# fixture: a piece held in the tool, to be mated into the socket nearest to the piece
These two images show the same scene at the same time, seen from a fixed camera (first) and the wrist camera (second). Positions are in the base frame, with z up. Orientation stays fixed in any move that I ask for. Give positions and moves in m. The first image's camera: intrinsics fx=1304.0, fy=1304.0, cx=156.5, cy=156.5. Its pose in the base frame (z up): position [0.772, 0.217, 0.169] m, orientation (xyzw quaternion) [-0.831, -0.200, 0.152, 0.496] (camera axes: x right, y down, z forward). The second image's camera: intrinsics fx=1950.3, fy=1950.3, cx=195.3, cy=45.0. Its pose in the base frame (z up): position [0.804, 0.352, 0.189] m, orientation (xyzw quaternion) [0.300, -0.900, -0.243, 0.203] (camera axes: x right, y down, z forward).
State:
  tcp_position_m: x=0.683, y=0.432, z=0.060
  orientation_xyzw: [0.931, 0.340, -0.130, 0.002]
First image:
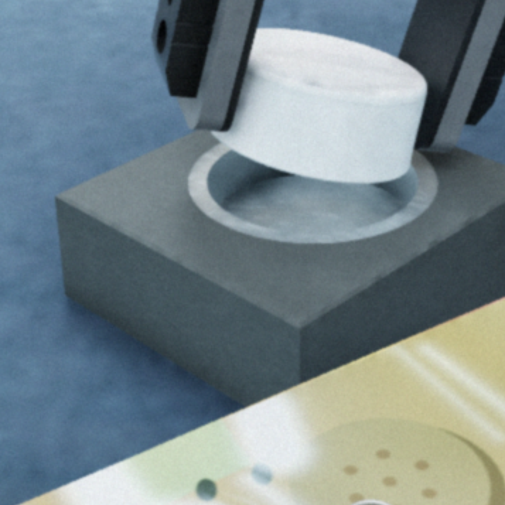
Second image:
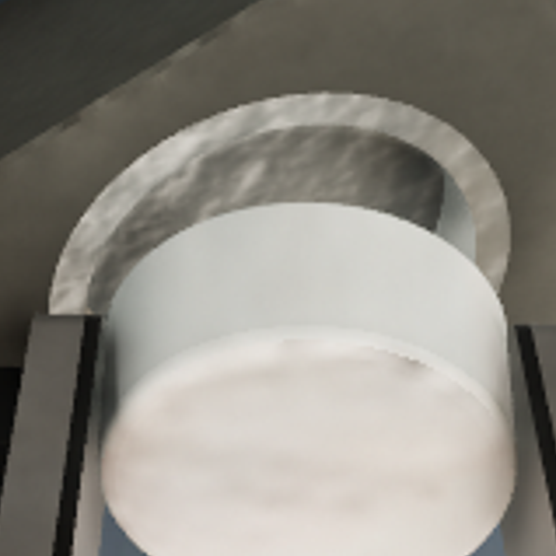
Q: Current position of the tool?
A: x=0.683, y=0.432, z=0.060
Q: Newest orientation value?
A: [0.931, 0.340, -0.130, 0.002]
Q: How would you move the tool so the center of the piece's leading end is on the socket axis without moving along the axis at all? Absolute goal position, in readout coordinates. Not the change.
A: x=0.684, y=0.431, z=0.060
